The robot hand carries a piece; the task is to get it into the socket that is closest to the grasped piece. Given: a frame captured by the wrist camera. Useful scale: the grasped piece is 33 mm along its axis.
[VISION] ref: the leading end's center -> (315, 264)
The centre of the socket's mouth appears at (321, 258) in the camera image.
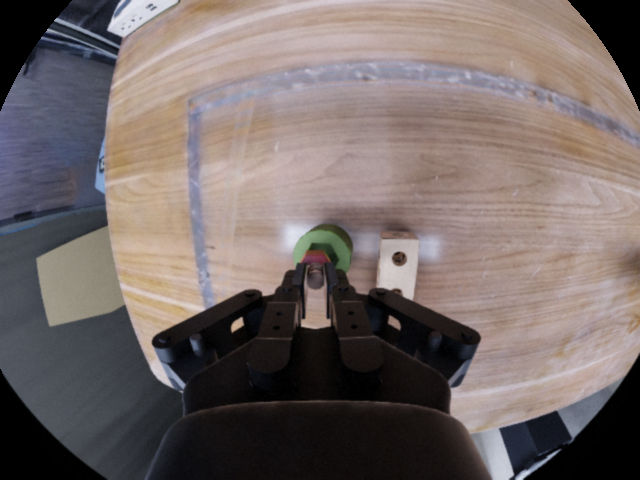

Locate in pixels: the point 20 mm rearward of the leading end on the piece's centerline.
(315, 274)
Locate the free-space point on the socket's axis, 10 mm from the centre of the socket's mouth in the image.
(318, 262)
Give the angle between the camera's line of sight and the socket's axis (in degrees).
21.0
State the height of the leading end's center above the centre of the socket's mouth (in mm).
6.2
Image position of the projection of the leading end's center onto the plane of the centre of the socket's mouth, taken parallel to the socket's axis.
(317, 261)
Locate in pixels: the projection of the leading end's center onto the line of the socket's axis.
(319, 261)
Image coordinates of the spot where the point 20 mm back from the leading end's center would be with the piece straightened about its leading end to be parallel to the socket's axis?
(308, 273)
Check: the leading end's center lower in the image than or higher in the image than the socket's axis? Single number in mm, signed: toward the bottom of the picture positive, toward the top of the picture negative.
+2.5
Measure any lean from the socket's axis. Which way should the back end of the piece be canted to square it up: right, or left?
It should be canted left.
